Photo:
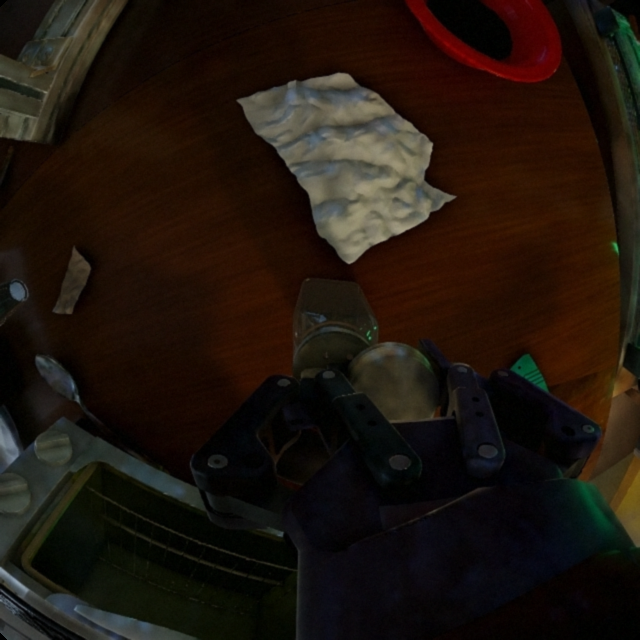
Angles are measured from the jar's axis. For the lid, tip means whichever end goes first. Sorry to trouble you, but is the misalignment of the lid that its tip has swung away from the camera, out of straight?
Yes
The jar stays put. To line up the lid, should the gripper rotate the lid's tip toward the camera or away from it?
Rotate the tip 2.2° toward the camera.
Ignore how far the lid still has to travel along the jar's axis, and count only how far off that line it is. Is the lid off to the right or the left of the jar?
It's off to the right.
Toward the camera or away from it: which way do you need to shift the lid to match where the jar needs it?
Toward
